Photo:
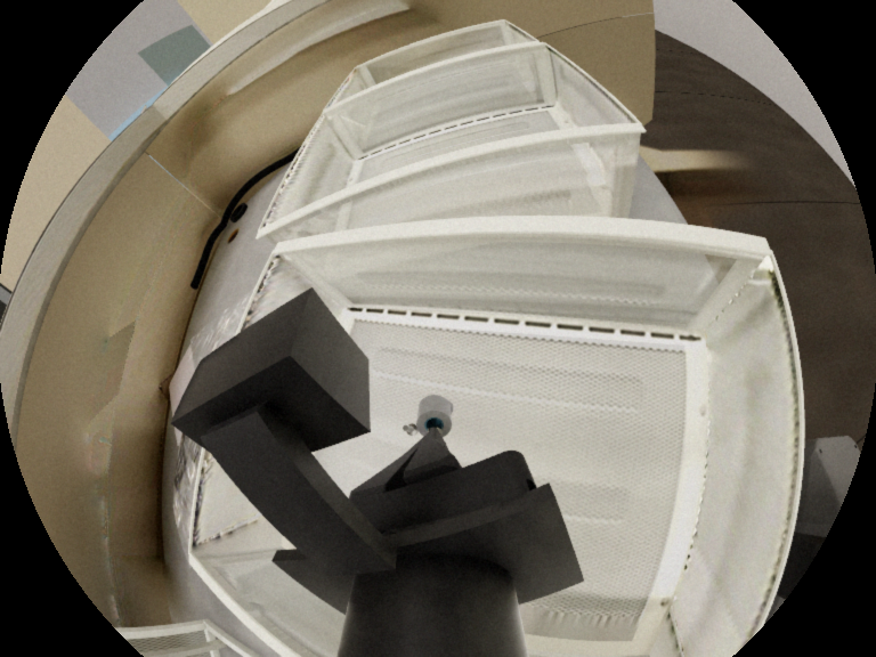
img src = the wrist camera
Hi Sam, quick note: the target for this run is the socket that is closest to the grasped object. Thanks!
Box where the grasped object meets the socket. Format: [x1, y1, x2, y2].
[400, 380, 520, 500]
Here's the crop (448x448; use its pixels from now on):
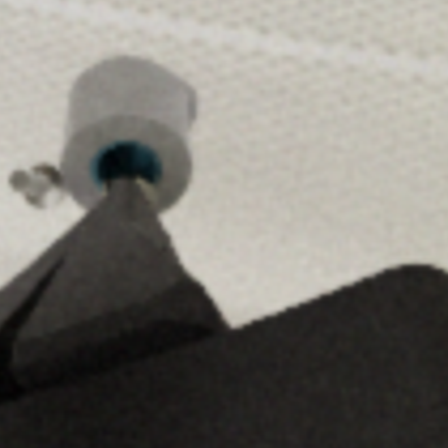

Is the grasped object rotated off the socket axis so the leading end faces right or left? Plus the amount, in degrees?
Unclear from this view: probably between 7.0 degrees left and 29.0 degrees right. A closer look or another angle would help.

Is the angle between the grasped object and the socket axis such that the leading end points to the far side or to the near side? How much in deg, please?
Can't tell exactly from this view: somewhere between 30.0 degrees to the near side and 6.0 degrees to the far side. I'd look again from closer, or from another side.

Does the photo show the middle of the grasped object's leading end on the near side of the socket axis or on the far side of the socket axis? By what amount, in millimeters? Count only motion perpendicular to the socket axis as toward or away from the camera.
far side, 2.7 mm

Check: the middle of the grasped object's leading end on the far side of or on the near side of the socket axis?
far side
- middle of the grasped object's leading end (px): (129, 190)
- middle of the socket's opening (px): (126, 170)
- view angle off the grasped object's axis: 33.8 degrees
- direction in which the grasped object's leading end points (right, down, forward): [0.00, -0.25, 0.97]
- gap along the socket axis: 2.2 mm
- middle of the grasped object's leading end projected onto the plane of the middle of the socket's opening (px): (130, 183)
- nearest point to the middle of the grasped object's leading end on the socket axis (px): (126, 177)
